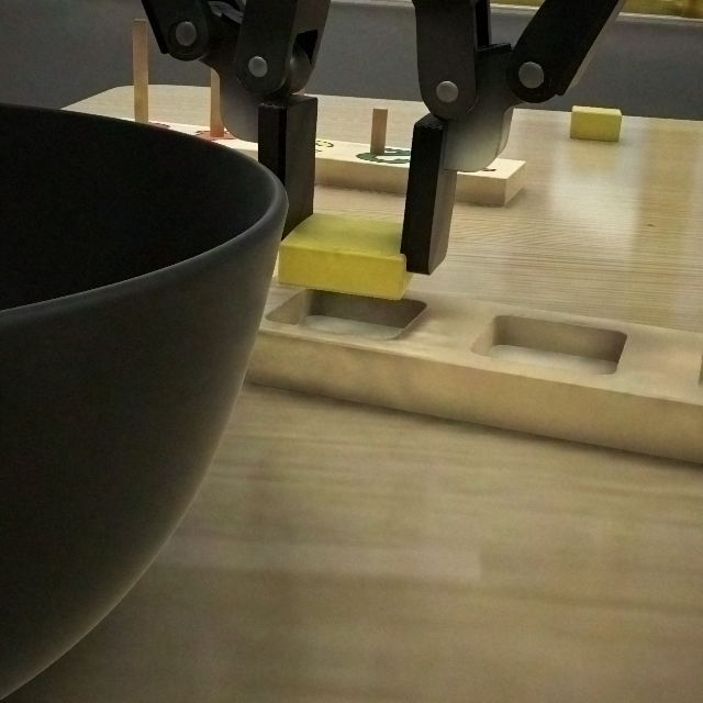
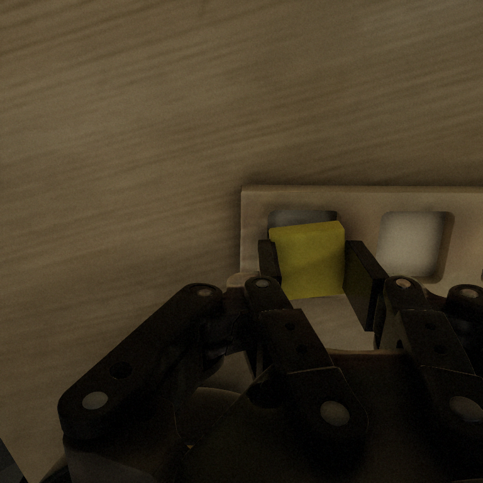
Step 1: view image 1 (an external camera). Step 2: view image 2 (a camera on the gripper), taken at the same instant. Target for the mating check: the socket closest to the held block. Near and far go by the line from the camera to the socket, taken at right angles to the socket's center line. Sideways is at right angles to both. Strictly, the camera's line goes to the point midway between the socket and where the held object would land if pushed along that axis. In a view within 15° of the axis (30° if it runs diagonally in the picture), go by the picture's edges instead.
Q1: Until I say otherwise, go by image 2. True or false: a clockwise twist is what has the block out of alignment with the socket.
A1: False
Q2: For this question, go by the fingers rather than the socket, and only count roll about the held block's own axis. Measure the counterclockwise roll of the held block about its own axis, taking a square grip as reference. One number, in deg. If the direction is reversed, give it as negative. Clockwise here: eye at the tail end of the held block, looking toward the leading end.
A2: 7
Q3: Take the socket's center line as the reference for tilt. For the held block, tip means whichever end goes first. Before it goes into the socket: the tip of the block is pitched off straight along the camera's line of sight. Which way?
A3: Toward the lens
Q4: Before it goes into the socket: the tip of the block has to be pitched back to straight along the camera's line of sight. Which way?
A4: Away from the lens
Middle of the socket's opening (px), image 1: (348, 310)
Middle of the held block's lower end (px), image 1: (351, 274)
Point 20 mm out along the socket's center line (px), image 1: (353, 233)
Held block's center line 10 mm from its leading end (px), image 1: (353, 236)
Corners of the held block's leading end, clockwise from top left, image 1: (306, 250), (420, 265), (400, 302), (276, 285)
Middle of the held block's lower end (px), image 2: (305, 255)
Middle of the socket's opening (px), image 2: (302, 247)
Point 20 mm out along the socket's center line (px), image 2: (308, 264)
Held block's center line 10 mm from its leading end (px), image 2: (309, 266)
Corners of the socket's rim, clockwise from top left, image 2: (267, 209), (342, 210), (334, 283), (265, 282)
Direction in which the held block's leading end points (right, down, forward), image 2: [-0.02, -0.39, 0.92]
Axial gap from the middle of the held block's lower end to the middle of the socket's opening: 9.4 mm
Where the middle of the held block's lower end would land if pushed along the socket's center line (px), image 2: (302, 248)
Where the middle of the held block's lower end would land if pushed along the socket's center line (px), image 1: (348, 310)
